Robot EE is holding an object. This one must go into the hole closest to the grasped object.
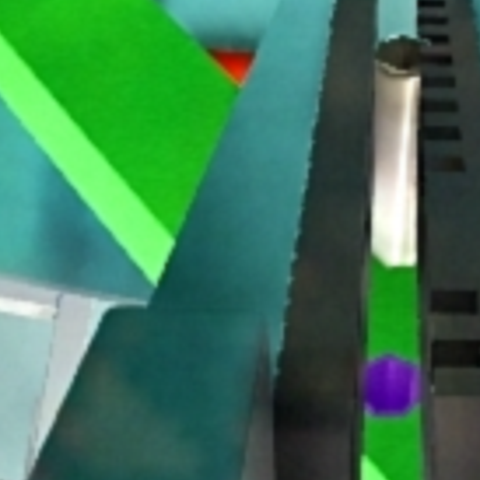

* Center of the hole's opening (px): (388, 386)
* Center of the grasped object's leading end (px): (398, 246)
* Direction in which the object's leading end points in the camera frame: [-0.01, 0.61, 0.79]
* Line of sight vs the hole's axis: 26°

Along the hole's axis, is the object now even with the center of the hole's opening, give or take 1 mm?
No
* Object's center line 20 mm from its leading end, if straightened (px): (404, 77)
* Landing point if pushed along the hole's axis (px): (395, 337)

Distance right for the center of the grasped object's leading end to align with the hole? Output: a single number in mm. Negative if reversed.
-0.5

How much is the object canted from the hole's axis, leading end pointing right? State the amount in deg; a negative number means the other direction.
0

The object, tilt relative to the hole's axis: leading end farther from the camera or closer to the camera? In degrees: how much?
Closer, 3°

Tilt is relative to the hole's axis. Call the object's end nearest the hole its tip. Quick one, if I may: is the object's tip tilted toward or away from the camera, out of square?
Toward

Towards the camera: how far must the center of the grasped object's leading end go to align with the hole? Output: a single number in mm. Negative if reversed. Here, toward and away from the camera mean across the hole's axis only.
4.7

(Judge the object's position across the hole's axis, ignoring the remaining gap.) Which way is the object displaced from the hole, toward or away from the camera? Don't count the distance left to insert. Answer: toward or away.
away
